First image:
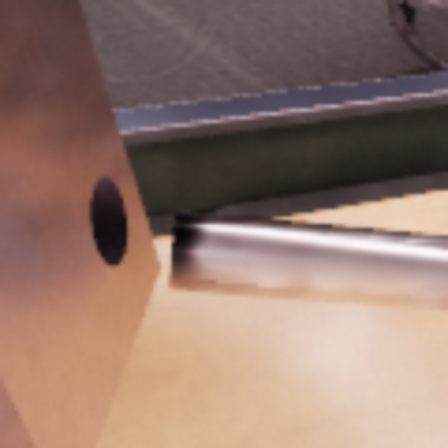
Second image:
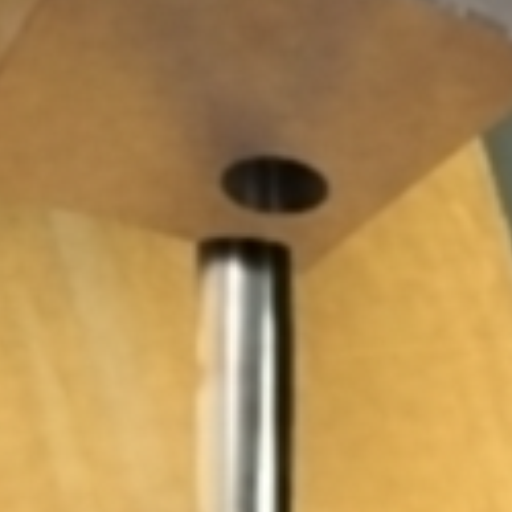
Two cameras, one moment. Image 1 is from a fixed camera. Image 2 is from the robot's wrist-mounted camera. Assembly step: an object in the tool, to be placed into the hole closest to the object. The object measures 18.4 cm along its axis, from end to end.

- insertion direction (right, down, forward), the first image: [-1.00, 0.08, 0.05]
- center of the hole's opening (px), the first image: (110,221)
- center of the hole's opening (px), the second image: (274,186)
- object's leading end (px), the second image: (243,247)

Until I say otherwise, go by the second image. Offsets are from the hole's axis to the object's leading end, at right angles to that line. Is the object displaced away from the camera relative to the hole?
Yes
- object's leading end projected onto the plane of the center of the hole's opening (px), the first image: (115,254)

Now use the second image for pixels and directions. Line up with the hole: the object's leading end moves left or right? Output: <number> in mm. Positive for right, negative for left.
+2.6

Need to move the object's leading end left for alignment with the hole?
no
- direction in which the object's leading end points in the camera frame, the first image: [-0.97, -0.07, -0.24]

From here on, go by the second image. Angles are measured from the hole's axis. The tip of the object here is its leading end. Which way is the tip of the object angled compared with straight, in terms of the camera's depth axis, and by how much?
Toward the camera, 19°

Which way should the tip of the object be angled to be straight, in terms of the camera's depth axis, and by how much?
Away from the camera, 19°
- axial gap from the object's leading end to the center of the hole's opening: 5.6 mm
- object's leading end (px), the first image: (171,250)
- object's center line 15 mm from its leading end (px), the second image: (242,409)
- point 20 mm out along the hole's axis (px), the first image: (313,204)
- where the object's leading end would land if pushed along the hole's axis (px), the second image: (243,197)
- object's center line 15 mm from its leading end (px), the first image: (321,262)
